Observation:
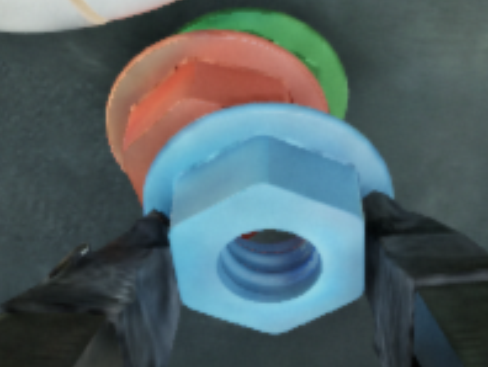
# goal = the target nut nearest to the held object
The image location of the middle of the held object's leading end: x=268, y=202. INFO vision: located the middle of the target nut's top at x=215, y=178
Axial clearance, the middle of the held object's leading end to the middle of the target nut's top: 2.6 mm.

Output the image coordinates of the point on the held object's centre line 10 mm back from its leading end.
x=269, y=251
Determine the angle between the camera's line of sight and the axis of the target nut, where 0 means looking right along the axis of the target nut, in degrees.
38
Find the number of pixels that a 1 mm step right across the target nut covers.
7.2
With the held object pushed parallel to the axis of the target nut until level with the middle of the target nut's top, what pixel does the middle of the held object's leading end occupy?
x=267, y=191
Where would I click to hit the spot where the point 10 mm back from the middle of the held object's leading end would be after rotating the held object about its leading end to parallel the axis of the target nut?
x=269, y=251
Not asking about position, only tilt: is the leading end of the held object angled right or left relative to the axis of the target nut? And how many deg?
0°
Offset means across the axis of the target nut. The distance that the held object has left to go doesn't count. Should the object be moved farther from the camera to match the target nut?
No
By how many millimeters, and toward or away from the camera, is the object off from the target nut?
2 mm away from the camera.
